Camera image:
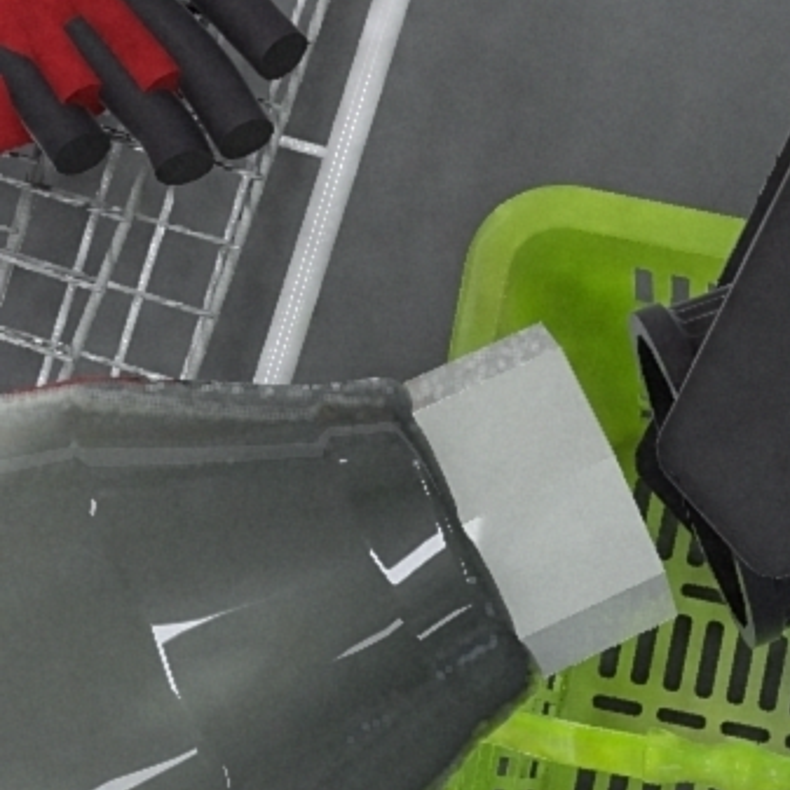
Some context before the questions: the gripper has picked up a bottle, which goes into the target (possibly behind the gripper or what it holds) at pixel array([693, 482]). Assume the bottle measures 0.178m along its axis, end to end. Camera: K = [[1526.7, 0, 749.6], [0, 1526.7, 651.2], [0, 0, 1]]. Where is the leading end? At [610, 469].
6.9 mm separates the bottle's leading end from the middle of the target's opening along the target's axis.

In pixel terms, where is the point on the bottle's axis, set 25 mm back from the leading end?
[335, 594]
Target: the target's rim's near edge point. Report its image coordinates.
[707, 479]
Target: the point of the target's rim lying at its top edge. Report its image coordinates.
[637, 332]
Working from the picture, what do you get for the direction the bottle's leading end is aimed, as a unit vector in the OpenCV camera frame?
[0.90, -0.42, 0.08]
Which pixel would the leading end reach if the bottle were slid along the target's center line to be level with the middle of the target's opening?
[688, 441]
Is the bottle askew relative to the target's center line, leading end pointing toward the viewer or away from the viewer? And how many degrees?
1° away
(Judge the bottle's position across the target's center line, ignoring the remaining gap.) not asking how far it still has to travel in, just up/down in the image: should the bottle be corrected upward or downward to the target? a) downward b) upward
a
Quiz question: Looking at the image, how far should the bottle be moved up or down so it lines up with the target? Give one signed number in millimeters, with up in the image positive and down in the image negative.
-3 mm
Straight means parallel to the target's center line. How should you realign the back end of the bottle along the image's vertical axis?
Tilt it up
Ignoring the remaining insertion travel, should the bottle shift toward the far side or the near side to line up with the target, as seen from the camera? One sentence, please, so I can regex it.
It should shift toward the far side.
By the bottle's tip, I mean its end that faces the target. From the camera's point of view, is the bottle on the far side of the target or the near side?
The near side
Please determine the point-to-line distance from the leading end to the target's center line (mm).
10
